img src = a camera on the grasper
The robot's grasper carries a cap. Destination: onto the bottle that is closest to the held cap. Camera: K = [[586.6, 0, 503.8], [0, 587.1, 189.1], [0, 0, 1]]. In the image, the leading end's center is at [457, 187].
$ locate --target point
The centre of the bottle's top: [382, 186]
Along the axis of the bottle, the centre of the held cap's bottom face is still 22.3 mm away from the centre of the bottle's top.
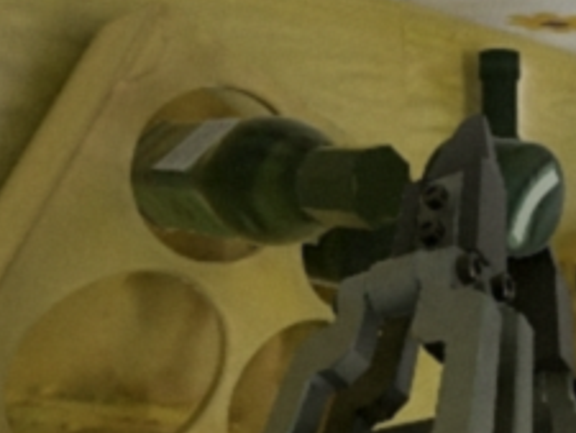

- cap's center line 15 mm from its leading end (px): [495, 194]
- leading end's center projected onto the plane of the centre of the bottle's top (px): [404, 184]
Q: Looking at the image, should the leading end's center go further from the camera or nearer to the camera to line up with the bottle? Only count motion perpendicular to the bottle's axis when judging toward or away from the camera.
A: nearer
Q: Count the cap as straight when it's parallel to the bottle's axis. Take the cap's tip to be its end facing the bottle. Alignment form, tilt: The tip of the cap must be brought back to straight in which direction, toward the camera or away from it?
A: The tip must be brought back 4.5° toward the camera.
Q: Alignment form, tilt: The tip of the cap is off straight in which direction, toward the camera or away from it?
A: The tip is off straight by 4.5° away from the camera.
